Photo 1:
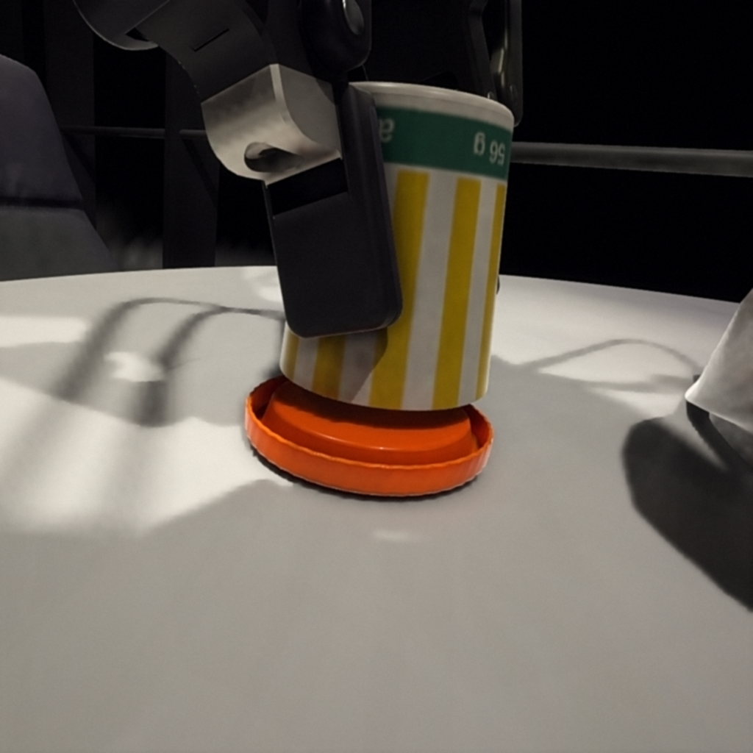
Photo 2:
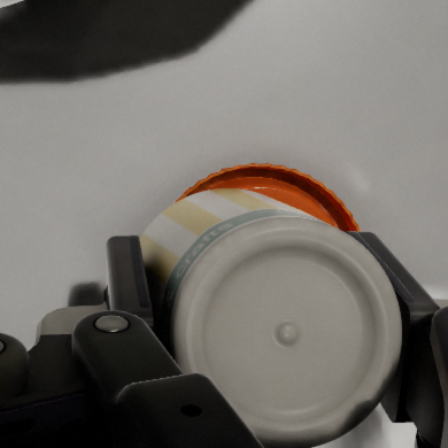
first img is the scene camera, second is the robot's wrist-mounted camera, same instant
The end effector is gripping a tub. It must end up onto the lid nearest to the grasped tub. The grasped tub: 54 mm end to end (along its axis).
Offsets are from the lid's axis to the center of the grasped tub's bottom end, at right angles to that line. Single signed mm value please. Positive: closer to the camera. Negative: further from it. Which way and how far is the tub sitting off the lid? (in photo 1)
-8.9
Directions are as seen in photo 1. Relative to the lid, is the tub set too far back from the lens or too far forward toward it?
Too far back from the lens, 8.9 mm.
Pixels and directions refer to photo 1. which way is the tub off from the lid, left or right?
right
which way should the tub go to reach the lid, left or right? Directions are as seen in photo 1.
left
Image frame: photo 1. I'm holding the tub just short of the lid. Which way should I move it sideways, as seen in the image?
Left.
